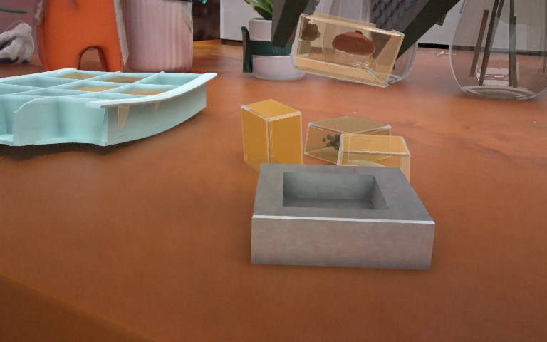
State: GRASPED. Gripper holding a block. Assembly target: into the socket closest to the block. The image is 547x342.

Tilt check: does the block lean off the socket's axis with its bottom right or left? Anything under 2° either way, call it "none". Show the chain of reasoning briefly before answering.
Bottom at (334, 71)
10 mm back along its center line: (342, 39)
If it were straight, that would be at (336, 38)
The difference has a component of 5.4 px right
At about 3.29 px/mm, that's 5.4 / 3.29 = 1.6 mm
Its top leans asin(1.6 / 10) = 9° that way, so its bottom points left
Answer: Left

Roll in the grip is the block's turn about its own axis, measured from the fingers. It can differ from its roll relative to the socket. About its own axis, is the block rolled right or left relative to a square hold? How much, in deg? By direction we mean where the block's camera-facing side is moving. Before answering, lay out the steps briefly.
Across its bottom, its midline runs from (290, 63) to (378, 80)
Square in the fingers, that would run from (291, 64) to (376, 78)
So it's rolled about 9° left
Answer: Left, 9°

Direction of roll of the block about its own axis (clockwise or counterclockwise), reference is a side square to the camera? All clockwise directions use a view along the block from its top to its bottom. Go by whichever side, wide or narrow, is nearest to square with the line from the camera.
Counterclockwise

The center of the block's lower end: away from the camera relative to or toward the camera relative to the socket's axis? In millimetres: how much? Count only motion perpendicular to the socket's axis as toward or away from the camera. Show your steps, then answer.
Bottom at (334, 71), socket at (331, 189)
Gap along the axis ≈ 37.5 mm
Pushed straight in, it lands at (328, 185)
Its miss has a component of 3.5 px away from the camera
Scale that way ≈ 0.99 px/mm
Offset = 3.5 / 0.99 = 3.5 mm
Answer: Away, 3.5 mm

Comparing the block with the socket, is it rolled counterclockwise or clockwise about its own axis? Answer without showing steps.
Counterclockwise

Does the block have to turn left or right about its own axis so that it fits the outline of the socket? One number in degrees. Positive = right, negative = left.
-2
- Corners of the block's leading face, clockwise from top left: (288, 56), (370, 72), (388, 89), (292, 70)
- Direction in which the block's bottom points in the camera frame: [-0.19, 0.93, 0.31]
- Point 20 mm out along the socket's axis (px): (335, 129)
